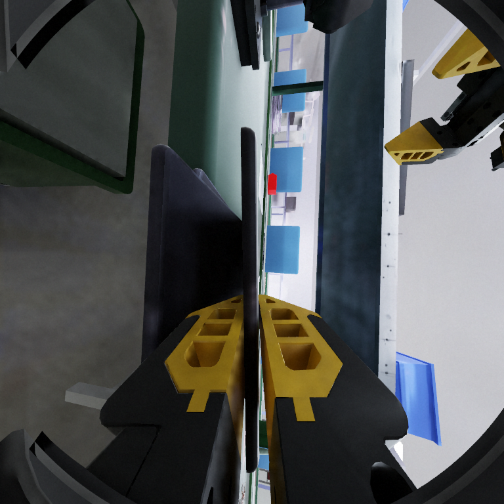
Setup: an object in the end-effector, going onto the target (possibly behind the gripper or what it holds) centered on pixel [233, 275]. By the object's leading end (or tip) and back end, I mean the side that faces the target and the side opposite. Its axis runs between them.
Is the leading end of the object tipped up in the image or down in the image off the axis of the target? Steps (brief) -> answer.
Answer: Leading end at [249, 266]
10 mm back along its center line: [258, 266]
If it were straight, that would be at [257, 266]
The difference has a component of 0.6 px up in the image
At about 0.83 px/mm, that's 0.6 / 0.83 = 0.7 mm
Its back end leans asin(0.7 / 10) = 4° that way, so its leading end points down in the image
Final answer: Down
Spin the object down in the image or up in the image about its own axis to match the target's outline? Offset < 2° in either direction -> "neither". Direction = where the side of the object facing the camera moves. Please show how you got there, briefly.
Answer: Across its leading end, its midline runs from [249, 200] to [250, 326]
Matched to the target, that would run from [249, 202] to [250, 330]
So it's rolled about 6° down in the image
Final answer: Up
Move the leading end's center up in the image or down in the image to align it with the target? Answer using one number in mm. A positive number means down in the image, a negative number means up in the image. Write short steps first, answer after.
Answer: Leading end at [249, 266], target at [233, 275]
Gap along the axis ≈ 20.2 mm
Pushed straight on, it lands at [233, 265]
Its miss has a component of 10.3 px up in the image
Scale that way ≈ 0.82 px/mm
Offset = 10.3 / 0.82 = 12.6 mm
Final answer: 12.6
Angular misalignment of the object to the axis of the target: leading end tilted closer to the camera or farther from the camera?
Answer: Closer
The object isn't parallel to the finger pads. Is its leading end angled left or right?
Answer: Left
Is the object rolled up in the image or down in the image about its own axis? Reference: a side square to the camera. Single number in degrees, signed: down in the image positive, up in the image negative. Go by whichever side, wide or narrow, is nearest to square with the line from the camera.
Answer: 11
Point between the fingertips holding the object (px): [252, 300]
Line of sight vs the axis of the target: 75°
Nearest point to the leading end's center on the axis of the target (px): [249, 276]
